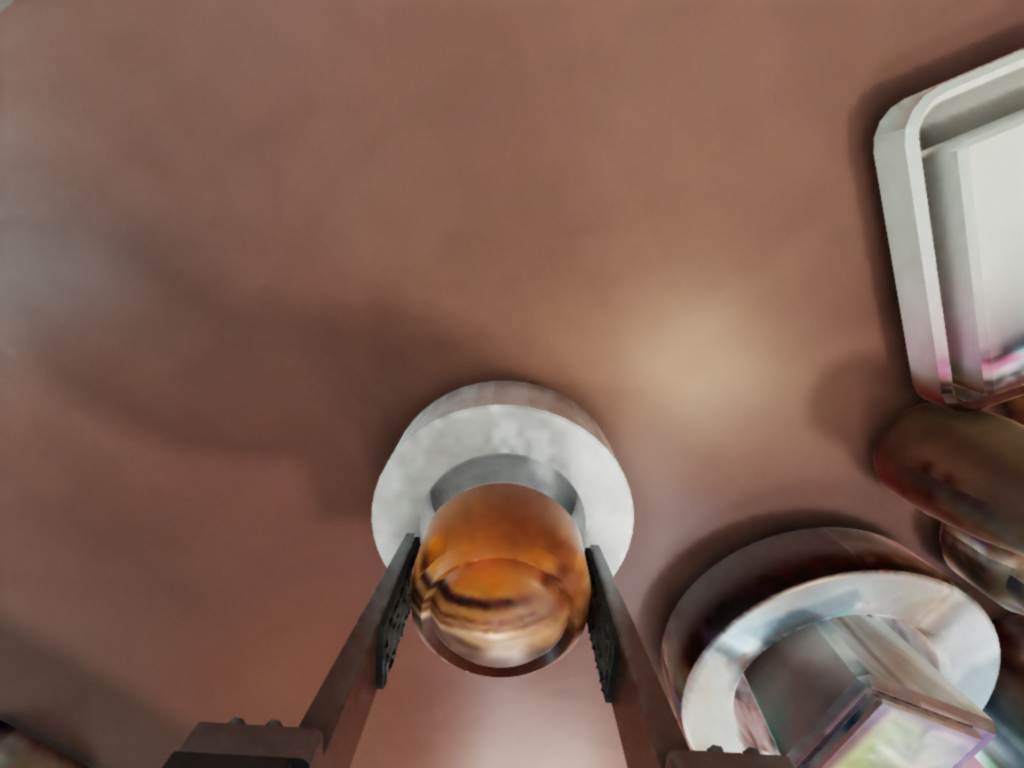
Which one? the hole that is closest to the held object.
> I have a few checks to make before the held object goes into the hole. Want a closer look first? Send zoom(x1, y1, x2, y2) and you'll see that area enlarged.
zoom(350, 430, 640, 720)
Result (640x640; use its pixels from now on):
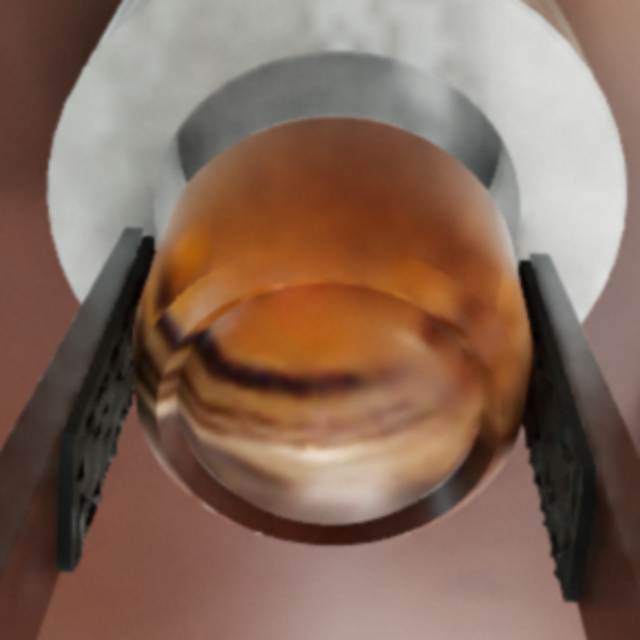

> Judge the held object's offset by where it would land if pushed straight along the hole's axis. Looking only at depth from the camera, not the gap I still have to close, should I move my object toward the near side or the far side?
Toward the near side.

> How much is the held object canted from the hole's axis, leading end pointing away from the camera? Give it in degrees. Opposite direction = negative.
-1
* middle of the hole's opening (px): [337, 215]
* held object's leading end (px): [337, 253]
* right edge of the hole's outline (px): [519, 219]
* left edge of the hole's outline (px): [154, 211]
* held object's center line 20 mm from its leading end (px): [333, 330]
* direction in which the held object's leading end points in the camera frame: [0.01, -0.32, 0.95]
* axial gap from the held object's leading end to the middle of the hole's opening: 3 mm
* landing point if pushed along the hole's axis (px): [337, 242]
